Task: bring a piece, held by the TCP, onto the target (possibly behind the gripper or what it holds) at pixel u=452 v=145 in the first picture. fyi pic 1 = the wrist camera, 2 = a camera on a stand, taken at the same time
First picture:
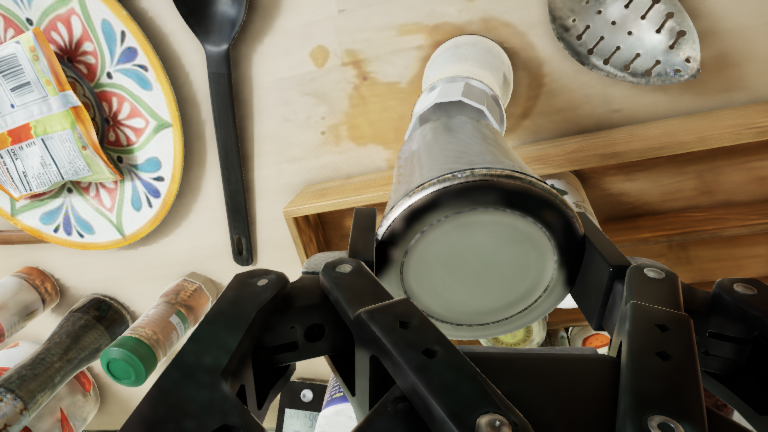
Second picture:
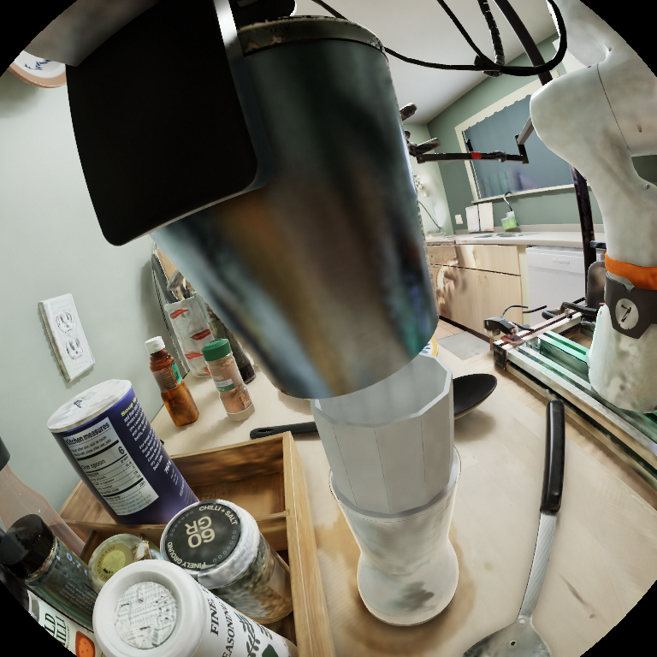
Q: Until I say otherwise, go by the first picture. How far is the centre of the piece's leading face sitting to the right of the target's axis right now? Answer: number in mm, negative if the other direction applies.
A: 2.7
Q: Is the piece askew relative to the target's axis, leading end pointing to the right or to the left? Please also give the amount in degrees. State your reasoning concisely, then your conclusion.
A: Leading end at (453, 170)
50 mm back along its center line: (471, 247)
If it were straight, that would be at (441, 224)
The difference has a component of 35.4 px to the right
At about 3.21 px/mm, that's 35.4 / 3.21 = 11.0 mm
Its tail end leans asin(11.0 / 50) = 13° that way, so its leading end points to the left
Answer: left, 13°
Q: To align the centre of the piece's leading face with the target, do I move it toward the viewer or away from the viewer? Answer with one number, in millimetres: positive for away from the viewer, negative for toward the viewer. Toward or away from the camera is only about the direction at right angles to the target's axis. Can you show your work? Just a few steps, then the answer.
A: The first picture: leading end at (453, 170), target at (452, 145)
The second picture: leading end at (348, 331), target at (379, 381)
Let g be the gap along the axis, d the offset away from the first picture's camera, and s the offset to the right in the first picture
s ≈ 2.7 mm
In the first picture it looks 9.8 mm out along the axis: 0.3 g + 0.96 d - 0.02 s = 9.8
In the second picture it looks 14.1 mm out along the axis: 0.87 g + 0.09 d - 0.48 s = 14.1
Solving: g = 17.2 mm, d = 4.9 mm
Answer: -4.9
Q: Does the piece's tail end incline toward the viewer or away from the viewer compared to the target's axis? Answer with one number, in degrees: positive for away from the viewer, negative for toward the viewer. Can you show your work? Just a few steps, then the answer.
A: Leading end at (453, 170)
50 mm back along its center line: (471, 247)
If it were straight, that would be at (441, 224)
The difference has a component of 17.7 px away from the viewer
At about 2.82 px/mm, that's 17.7 / 2.82 = 6.3 mm
Its tail end leans asin(6.3 / 50) = 7° that way, so its leading end points toward the viewer
Answer: 7
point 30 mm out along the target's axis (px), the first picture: (446, 168)
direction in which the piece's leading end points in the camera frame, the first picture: [0.00, -0.57, 0.82]
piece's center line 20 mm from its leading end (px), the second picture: (316, 262)
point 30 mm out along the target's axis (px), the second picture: (358, 277)
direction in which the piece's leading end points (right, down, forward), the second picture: [0.40, 0.81, 0.44]
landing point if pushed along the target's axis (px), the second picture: (361, 387)
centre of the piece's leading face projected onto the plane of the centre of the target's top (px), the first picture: (455, 157)
